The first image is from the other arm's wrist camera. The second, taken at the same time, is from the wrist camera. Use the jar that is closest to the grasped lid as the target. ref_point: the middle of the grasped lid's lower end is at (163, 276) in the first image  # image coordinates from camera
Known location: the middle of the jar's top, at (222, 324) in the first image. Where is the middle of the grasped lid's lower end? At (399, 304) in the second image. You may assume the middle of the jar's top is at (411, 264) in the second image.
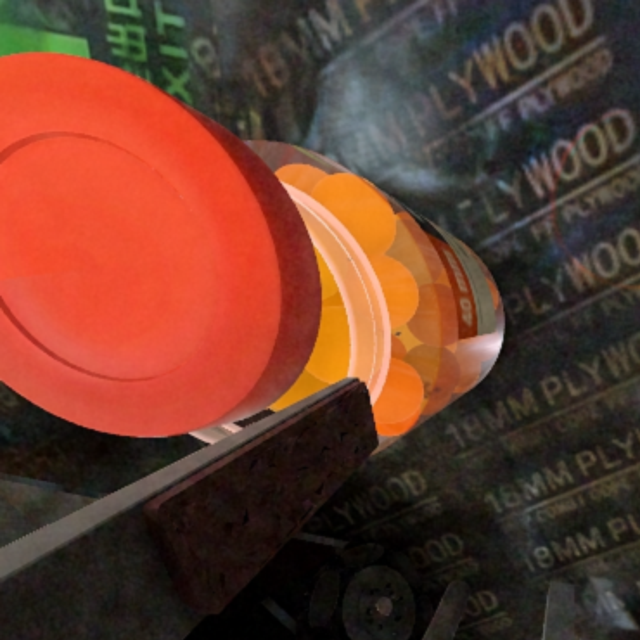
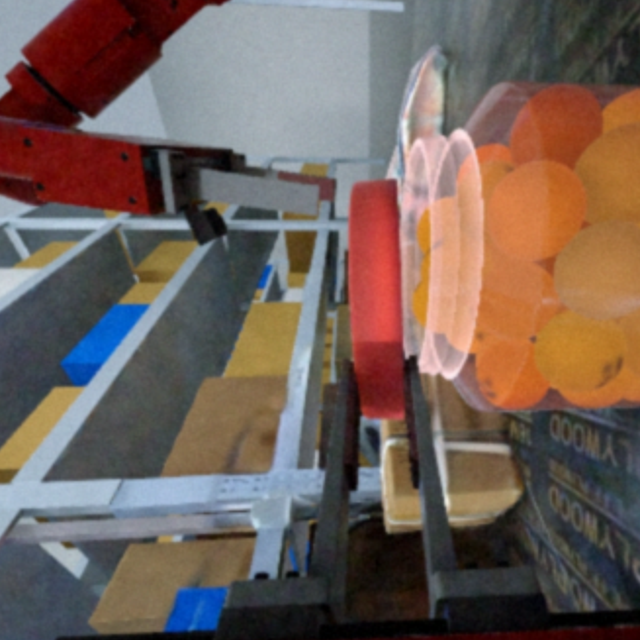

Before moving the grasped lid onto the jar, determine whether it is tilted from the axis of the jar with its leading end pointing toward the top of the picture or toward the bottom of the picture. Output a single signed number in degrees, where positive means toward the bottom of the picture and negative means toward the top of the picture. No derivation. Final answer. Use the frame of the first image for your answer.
3
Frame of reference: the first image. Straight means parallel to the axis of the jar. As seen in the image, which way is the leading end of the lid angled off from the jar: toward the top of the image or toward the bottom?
bottom
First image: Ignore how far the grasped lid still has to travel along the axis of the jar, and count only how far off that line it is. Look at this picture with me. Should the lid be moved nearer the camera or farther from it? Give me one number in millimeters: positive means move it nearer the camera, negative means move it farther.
+13.5 mm
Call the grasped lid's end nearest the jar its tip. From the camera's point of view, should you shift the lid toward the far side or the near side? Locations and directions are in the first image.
The near side
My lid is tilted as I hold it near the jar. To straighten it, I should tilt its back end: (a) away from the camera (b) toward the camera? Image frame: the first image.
a
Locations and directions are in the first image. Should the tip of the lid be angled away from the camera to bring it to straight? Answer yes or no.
no
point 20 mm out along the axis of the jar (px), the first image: (171, 325)
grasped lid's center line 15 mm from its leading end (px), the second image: (372, 305)
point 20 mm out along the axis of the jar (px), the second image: (375, 264)
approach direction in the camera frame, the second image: [1.00, -0.02, 0.08]
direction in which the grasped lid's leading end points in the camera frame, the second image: [1.00, -0.03, -0.01]
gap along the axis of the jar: 7.2 mm
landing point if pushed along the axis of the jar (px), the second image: (412, 304)
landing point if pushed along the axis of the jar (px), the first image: (182, 278)
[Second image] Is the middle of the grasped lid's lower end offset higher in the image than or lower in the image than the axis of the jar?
lower
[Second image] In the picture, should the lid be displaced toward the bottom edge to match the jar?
No
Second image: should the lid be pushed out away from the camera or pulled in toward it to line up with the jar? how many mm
pushed out away from the camera, 6.6 mm
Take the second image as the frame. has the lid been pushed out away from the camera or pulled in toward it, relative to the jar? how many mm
pulled in toward the camera, 6.6 mm
